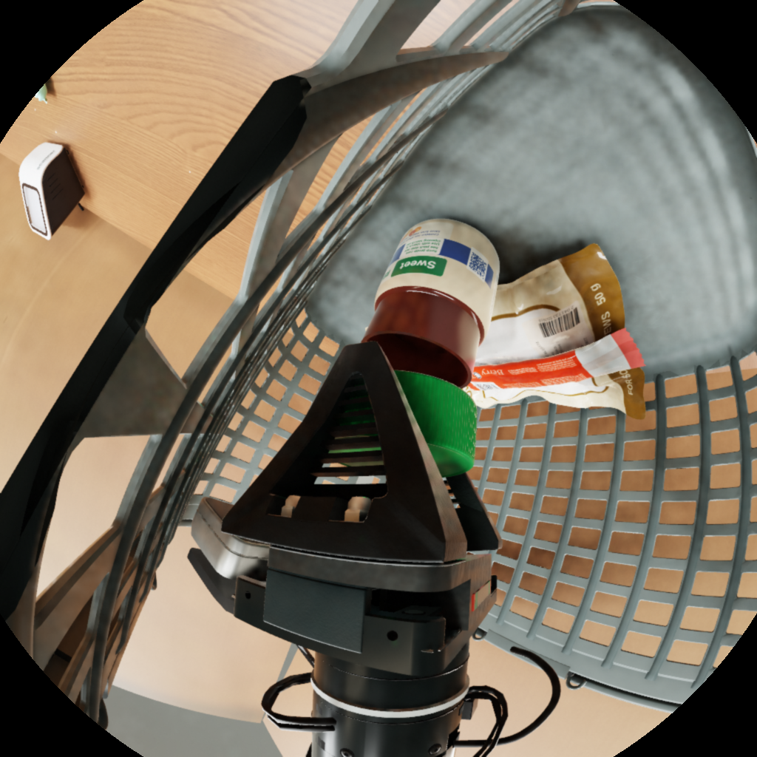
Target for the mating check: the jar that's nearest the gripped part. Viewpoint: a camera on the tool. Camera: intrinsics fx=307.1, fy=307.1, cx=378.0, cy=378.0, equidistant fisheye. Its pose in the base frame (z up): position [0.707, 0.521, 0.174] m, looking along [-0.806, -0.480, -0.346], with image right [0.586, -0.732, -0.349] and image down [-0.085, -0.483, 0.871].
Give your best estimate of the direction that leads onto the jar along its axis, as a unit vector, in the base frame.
[0.00, 0.00, -1.00]

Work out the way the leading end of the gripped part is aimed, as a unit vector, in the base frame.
[-0.23, 0.08, -0.97]

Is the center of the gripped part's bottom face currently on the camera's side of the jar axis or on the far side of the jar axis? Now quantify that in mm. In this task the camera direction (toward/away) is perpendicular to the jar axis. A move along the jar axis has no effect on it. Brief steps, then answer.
Leading end at (400, 409), jar at (414, 365)
Gap along the axis ≈ 26.1 mm
Pushed straight on, it lands at (418, 359)
Its miss has a component of 7.1 px towards the camera
Scale that way ≈ 0.88 px/mm
Offset = 7.1 / 0.88 = 8.1 mm
Answer: 8.1 mm to the camera's side

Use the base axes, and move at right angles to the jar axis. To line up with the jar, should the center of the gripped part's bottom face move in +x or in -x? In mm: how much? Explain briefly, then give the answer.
Move right ≈ -0.8 mm, along [0.60, -0.80, 0.00]
Move away from the camera ≈ 8.0 mm, along [-0.80, -0.60, 0.00]
x: -0.8 × 0.6 + 8.0 × -0.8 = -6.9 mm
Answer: 6.9 mm -x

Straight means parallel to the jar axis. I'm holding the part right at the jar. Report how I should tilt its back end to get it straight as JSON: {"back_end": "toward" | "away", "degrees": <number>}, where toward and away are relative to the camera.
{"back_end": "away", "degrees": 8}

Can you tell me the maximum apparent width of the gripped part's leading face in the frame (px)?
151

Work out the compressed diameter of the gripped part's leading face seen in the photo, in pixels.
64

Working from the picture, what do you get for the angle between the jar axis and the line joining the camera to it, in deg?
65
